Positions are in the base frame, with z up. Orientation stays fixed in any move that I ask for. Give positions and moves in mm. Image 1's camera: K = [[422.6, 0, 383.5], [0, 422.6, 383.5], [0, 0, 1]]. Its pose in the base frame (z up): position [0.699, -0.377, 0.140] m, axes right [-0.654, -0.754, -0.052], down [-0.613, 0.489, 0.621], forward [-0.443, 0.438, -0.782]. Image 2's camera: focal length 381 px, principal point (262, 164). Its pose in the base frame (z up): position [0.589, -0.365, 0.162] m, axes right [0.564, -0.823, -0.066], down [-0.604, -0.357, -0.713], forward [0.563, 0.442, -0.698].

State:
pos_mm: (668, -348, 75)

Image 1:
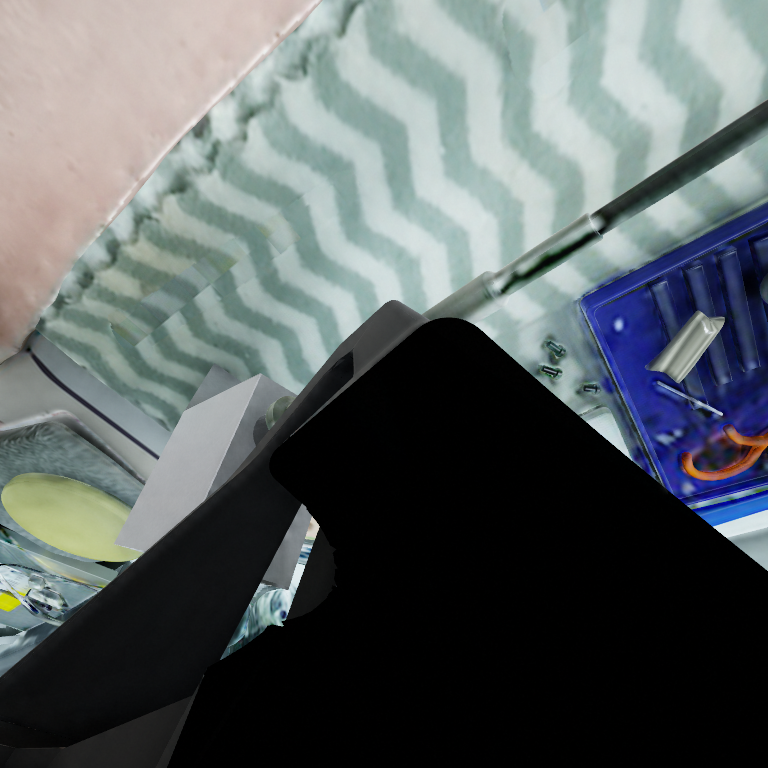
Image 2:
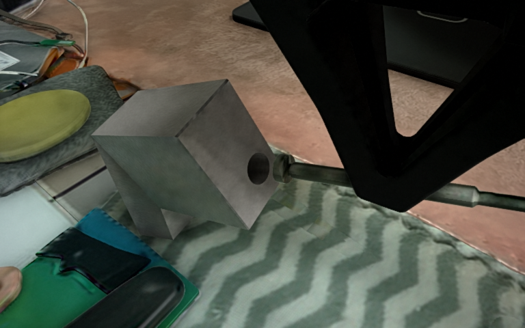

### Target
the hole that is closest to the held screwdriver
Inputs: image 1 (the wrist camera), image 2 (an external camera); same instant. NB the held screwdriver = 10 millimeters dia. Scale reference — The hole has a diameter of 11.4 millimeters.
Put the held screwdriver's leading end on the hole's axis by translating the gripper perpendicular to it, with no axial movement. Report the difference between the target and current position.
(-2, 0, 1)
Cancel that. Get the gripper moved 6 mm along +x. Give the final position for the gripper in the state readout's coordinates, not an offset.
(674, -348, 75)
